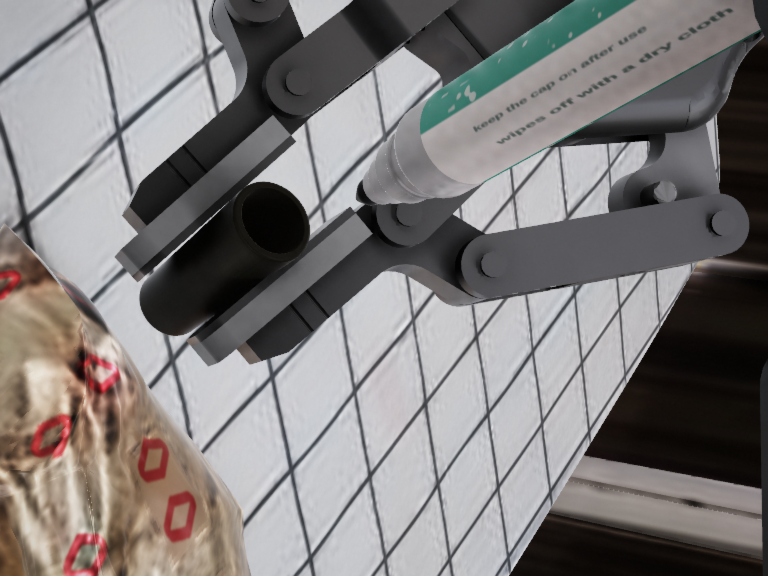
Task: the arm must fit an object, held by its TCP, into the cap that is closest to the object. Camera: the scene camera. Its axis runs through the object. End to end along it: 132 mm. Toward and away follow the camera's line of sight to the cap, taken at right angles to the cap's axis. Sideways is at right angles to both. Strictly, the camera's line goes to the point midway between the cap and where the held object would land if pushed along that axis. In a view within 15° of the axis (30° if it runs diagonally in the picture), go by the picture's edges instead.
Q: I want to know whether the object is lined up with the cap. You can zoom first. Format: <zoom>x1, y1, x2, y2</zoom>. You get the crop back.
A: <zoom>170, 60, 520, 410</zoom>
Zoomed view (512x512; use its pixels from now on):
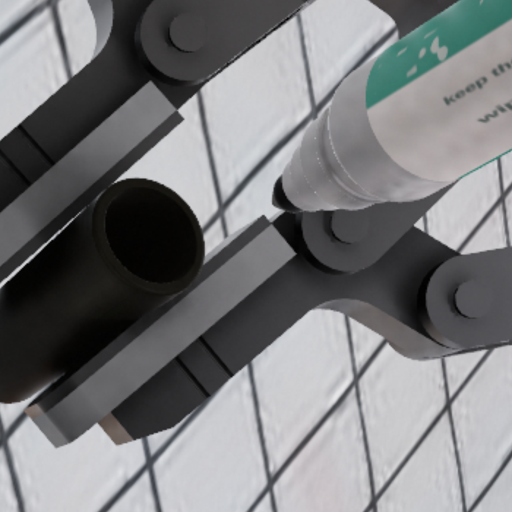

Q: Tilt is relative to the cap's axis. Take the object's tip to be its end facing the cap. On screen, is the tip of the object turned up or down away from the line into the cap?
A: up

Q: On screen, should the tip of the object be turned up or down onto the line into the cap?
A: down

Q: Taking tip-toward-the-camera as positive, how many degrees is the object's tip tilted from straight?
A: -9.6 degrees
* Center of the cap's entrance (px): (151, 234)
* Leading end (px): (276, 202)
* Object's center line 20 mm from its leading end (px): (356, 154)
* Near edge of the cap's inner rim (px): (118, 260)
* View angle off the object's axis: 31.1°
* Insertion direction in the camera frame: [-0.52, 0.36, 0.77]
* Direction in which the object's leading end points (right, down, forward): [-0.45, 0.23, 0.86]
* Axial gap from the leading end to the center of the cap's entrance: 27 mm
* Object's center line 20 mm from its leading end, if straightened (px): (368, 130)
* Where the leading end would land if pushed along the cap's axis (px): (164, 289)
